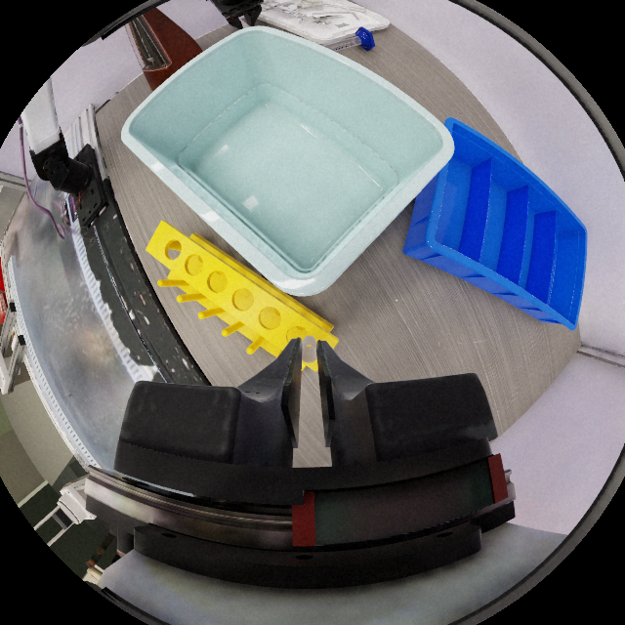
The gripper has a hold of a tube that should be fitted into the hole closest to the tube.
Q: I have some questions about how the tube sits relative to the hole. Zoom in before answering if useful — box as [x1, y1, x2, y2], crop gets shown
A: [260, 290, 360, 390]
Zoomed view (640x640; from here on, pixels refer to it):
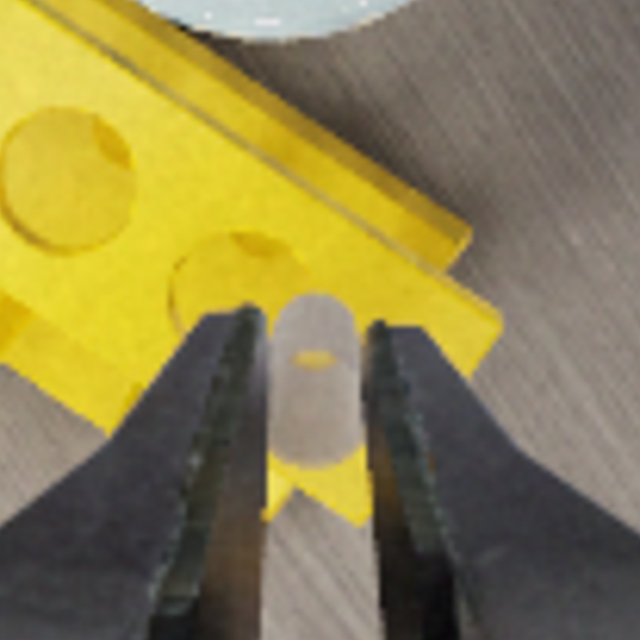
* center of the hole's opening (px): [242, 303]
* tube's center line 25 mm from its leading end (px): [314, 349]
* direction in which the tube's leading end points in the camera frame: [-0.01, 0.02, 1.00]
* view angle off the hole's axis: 13 degrees
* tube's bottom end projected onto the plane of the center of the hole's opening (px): [316, 314]
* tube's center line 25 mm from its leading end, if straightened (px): [313, 374]

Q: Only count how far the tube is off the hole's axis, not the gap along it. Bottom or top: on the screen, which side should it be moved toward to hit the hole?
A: top

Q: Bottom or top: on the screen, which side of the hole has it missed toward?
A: bottom

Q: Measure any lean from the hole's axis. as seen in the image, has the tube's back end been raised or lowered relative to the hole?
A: it's been raised.

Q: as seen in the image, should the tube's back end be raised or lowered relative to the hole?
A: it should be lowered.
